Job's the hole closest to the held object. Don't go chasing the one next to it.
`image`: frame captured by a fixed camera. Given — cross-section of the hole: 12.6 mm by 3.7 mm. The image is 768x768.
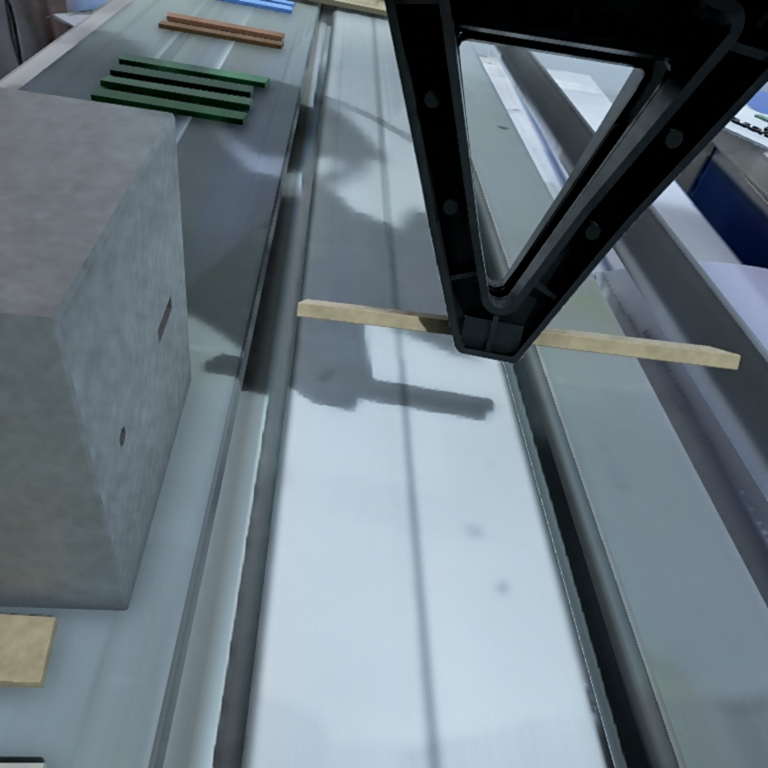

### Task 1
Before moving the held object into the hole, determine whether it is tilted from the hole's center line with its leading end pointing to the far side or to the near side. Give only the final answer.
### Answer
Far side
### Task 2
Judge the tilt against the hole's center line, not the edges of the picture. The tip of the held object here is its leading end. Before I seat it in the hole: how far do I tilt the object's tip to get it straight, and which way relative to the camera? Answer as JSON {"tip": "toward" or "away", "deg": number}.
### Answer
{"tip": "toward", "deg": 13}
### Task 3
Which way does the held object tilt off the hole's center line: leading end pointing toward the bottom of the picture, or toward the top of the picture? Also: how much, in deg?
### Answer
Up, 1 deg
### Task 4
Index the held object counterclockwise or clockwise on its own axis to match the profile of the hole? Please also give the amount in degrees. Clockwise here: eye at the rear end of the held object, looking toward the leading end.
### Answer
Counterclockwise, 31 deg
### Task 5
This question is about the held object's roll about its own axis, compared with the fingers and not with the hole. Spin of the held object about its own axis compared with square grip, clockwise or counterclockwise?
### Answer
Clockwise
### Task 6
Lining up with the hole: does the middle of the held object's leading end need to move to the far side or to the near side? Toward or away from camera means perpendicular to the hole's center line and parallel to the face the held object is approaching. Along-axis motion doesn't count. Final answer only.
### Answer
Far side
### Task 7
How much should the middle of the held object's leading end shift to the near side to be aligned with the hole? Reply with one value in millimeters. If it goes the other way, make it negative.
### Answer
-3.1
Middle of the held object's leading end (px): x=300, y=307
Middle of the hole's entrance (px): x=165, y=319
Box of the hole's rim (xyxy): [157, 295, 171, 343]
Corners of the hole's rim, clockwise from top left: x=170, y=295, x=171, y=308, x=159, y=343, x=157, y=329
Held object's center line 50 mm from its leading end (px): x=527, y=334
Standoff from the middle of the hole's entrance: 29.0 mm
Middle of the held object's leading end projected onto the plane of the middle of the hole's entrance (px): x=163, y=292
